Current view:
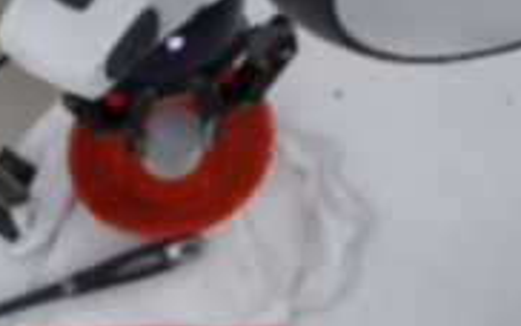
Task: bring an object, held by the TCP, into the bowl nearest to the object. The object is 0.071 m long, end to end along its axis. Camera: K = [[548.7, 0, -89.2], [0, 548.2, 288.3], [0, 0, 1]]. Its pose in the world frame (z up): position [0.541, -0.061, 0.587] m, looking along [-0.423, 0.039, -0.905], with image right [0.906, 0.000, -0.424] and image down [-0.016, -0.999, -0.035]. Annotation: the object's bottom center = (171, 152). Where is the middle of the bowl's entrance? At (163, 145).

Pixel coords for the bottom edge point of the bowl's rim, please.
(164, 232)
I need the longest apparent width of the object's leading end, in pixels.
62 px
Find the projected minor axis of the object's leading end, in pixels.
53 px
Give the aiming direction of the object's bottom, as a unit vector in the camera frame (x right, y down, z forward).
[0.42, 0.05, 0.91]
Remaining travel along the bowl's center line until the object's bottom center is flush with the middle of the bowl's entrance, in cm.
Hard to tell from this far: about 0.9 to 6.4 cm. A closer look would settle it.
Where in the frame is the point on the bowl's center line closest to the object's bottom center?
(163, 135)
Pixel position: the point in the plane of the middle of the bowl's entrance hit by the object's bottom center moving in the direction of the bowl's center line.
(171, 161)
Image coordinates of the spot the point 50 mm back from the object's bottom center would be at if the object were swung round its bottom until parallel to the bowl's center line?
(171, 134)
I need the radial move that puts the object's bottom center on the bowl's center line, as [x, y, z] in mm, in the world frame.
[-5.8, 15.2, 0.0]
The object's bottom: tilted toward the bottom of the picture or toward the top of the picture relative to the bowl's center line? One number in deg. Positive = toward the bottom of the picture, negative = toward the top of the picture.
+1
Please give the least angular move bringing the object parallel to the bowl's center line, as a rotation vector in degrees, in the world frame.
[1, 0, 0]
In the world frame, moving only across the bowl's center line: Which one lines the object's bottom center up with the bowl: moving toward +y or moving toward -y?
+y
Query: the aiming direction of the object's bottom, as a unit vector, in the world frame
[-0.01, -0.02, -1.00]
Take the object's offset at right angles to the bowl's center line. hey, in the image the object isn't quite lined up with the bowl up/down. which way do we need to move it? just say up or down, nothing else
up
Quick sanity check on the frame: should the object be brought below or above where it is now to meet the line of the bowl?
Above
